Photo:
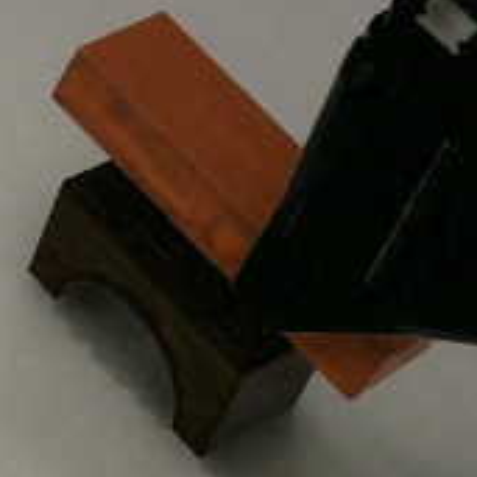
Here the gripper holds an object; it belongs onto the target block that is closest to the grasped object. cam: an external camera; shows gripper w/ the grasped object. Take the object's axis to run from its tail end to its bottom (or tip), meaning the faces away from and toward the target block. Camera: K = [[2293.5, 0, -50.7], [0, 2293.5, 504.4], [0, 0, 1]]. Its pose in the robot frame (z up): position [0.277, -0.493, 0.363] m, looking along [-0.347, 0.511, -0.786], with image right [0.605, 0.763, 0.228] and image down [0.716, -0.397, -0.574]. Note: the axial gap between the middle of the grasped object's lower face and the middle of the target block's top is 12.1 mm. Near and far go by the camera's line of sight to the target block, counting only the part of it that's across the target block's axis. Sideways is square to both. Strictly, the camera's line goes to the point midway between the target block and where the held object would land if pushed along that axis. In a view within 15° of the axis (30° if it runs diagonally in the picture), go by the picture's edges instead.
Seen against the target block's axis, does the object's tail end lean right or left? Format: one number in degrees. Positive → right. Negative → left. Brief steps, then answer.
Bottom at (236, 224)
10 mm back along its center line: (260, 191)
If it were straight, that would be at (253, 190)
The difference has a component of 6.6 px right
At about 5.0 px/mm, that's 6.6 / 5.0 = 1.3 mm
Its tail end leans asin(1.3 / 10) = 7° that way, so its bottom points left
=> 7
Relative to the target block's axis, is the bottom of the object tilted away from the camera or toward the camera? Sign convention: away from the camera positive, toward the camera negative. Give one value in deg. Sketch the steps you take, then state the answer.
If it were straight, the object would be seen about 47° from end-on
It's seen about 53° from end-on
Its tail end leans 53 - 47 = 6° away from the camera, so its bottom points toward the camera
=> -6
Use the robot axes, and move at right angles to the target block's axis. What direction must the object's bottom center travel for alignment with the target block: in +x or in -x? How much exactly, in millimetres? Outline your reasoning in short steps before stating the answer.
Move right ≈ -4.1 mm, along [0.87, 0.49, 0.00]
Move away from the camera ≈ 1.2 mm, along [-0.49, 0.87, 0.00]
x: -4.1 × 0.87 + 1.2 × -0.49 = -4.2 mm
=> 4.2 mm -x
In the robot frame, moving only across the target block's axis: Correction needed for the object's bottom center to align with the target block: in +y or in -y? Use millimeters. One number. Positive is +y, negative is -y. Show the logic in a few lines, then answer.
Move right ≈ -4.1 mm, along [0.87, 0.49, 0.00]
Move away from the camera ≈ 1.2 mm, along [-0.49, 0.87, 0.00]
y: -4.1 × 0.49 + 1.2 × 0.87 = -1.0 mm
=> -1.0
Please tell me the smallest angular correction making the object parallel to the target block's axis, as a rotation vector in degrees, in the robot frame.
[8, -4, 0]
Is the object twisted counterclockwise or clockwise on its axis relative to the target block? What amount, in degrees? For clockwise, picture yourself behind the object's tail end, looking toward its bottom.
6° counterclockwise
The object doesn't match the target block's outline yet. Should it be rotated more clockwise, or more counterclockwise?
It should be rotated more clockwise.
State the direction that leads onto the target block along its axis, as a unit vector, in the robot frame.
[0.00, 0.00, -1.00]
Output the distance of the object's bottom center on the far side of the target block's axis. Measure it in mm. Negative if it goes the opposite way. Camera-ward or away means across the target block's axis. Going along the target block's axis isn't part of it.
-1.2
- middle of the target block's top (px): (201, 251)
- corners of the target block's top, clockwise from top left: (59, 178), (161, 134), (345, 324), (244, 377)
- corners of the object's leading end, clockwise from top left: (48, 96), (133, 58), (425, 351), (348, 404)
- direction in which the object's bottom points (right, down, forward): [-0.37, 0.57, 0.73]
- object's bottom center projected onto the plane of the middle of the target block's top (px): (217, 263)
